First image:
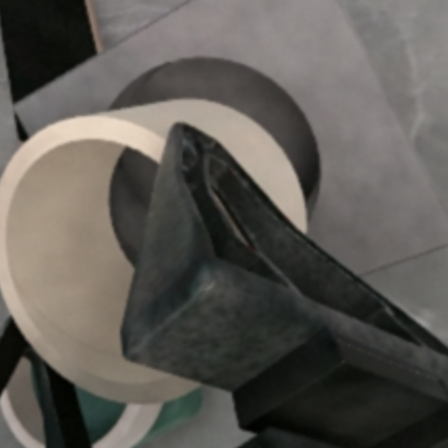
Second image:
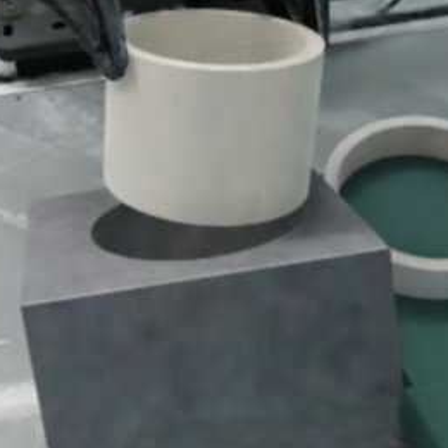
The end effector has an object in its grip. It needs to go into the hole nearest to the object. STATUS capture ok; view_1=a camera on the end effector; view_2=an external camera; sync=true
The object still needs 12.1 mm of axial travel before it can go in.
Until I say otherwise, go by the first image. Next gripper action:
Tilt the object's back end 13° to the right and 2° toward the bottom of the picture, pivoting on its leading end. Shift the object 11.8 mm toward the top of the picture. Then push it straight in.
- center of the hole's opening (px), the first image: (200, 171)
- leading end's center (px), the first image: (190, 212)
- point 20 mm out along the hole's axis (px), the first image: (189, 186)
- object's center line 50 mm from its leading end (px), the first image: (117, 254)
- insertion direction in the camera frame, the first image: [0.33, -0.23, 0.92]
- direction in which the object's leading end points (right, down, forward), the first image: [0.52, -0.16, 0.84]
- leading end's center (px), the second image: (204, 178)
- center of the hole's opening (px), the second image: (195, 217)
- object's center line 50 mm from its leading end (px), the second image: (213, 58)
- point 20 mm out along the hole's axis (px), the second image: (189, 169)
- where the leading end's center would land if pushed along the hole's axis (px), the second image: (208, 207)
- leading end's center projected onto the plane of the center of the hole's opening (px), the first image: (197, 202)
